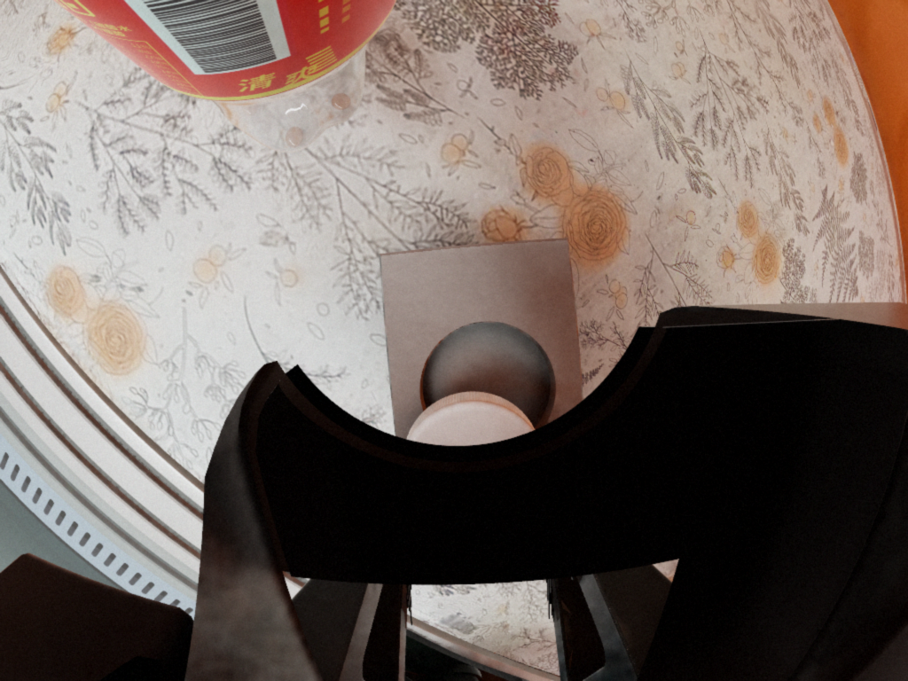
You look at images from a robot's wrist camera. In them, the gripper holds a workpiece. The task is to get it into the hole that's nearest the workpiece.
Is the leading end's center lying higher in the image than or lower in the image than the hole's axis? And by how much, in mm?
Lower, 19 mm
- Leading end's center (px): (472, 458)
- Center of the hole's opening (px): (488, 390)
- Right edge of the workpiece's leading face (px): (540, 457)
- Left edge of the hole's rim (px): (419, 389)
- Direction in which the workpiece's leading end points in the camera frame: [0.02, -0.01, 1.00]
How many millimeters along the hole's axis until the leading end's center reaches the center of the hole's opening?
Unclear from nearly end-on: about 6 to 20 mm. A side view would help.
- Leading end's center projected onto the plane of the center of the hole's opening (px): (471, 449)
